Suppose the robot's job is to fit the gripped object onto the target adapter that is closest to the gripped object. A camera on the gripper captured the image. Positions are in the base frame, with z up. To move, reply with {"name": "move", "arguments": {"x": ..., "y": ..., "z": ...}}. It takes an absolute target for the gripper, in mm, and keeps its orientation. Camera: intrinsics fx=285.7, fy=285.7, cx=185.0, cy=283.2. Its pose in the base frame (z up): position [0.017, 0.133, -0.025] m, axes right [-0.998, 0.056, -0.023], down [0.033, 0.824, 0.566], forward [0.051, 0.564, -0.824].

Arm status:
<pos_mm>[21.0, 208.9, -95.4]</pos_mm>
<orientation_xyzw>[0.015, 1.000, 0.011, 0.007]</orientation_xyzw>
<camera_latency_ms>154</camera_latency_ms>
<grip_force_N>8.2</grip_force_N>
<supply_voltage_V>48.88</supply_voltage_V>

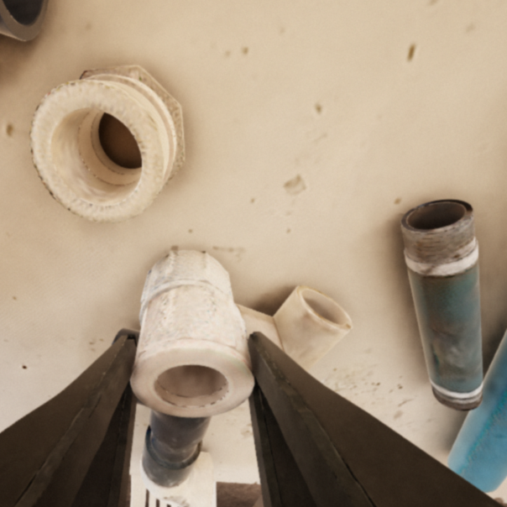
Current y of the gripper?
208.9 mm
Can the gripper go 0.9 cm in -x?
{"name": "move", "arguments": {"x": 12.0, "y": 208.9, "z": -95.4}}
